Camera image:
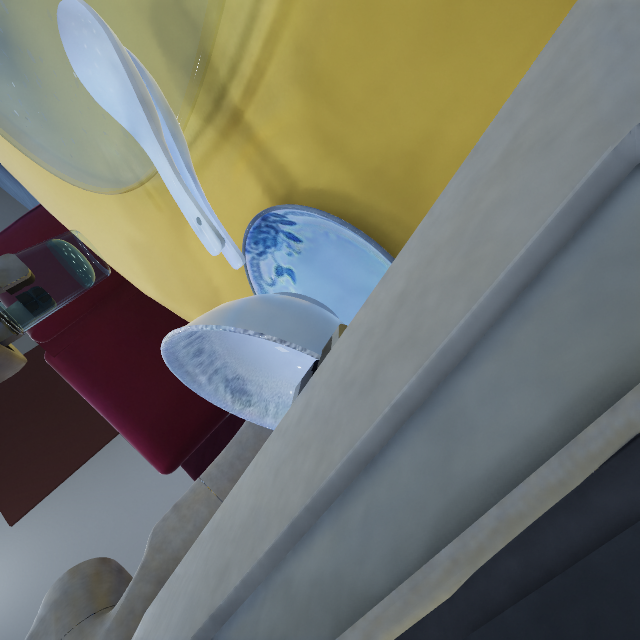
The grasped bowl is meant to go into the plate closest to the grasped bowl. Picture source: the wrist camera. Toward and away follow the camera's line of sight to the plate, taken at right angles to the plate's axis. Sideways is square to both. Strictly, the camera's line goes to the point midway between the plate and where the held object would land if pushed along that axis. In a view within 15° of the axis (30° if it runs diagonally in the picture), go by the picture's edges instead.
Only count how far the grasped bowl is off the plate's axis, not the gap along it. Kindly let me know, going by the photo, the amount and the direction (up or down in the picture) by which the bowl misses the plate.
Up, 10.5 mm
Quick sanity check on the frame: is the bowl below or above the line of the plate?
Above
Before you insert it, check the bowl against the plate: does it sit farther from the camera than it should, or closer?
Closer
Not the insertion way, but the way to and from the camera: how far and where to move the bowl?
29.1 mm farther from the camera
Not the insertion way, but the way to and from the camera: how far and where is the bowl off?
29.1 mm too close to the camera
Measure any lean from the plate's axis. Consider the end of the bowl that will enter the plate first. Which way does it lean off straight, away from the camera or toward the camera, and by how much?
Away from the camera, 8°
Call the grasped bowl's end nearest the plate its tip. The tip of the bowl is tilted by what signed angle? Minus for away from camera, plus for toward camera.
-8°
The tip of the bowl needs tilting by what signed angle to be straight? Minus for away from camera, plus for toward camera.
+8°
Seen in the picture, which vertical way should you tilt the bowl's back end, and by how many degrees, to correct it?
Up, 21°
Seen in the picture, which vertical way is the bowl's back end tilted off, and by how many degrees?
Down, 21°
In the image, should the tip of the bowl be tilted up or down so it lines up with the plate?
down
